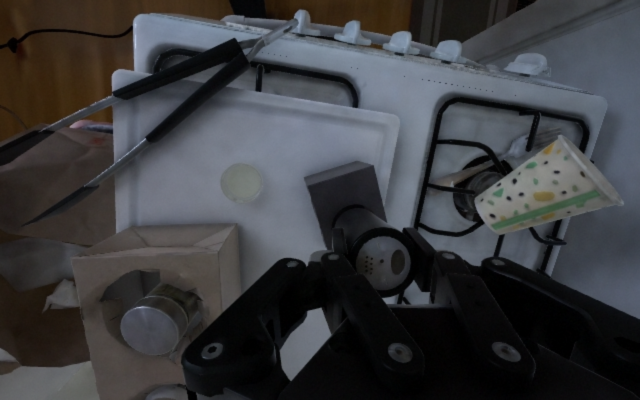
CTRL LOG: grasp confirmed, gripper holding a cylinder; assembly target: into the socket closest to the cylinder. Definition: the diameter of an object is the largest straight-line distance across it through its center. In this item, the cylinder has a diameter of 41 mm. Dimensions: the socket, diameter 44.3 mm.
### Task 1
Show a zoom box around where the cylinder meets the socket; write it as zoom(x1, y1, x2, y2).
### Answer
zoom(270, 180, 460, 370)
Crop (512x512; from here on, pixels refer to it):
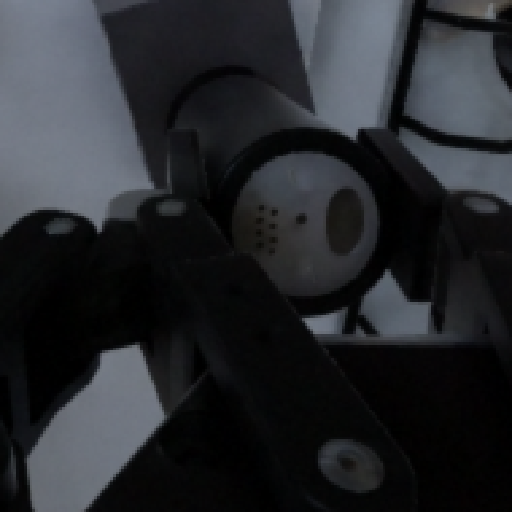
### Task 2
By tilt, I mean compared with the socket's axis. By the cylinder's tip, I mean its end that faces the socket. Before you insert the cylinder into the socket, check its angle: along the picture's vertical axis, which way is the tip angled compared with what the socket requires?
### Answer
Down
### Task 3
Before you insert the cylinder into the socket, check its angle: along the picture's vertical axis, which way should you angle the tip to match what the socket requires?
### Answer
Up
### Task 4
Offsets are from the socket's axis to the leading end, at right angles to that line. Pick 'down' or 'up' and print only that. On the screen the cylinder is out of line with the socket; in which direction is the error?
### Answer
up
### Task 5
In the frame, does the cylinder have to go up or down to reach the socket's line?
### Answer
It has to go down in the frame.
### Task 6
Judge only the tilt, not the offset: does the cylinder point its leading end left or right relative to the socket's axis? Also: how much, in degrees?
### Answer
Right, 7.3 degrees
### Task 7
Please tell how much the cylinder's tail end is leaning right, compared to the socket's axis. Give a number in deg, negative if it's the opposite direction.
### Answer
-7.3
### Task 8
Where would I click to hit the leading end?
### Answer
(235, 137)
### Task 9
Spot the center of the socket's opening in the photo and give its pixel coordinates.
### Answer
(228, 128)
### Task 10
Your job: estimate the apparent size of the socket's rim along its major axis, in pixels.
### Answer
128 px
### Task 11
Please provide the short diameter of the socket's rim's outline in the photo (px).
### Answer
118 px
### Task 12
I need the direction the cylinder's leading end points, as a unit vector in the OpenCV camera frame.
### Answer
[0.01, -0.07, 1.00]
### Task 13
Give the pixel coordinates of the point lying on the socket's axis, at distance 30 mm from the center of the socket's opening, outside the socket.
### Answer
(253, 159)
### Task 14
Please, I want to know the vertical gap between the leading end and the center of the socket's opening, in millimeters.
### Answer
14.2 mm
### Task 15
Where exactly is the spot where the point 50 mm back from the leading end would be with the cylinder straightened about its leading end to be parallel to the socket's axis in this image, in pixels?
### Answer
(287, 204)
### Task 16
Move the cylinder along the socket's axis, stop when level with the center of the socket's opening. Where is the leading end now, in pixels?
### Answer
(224, 123)
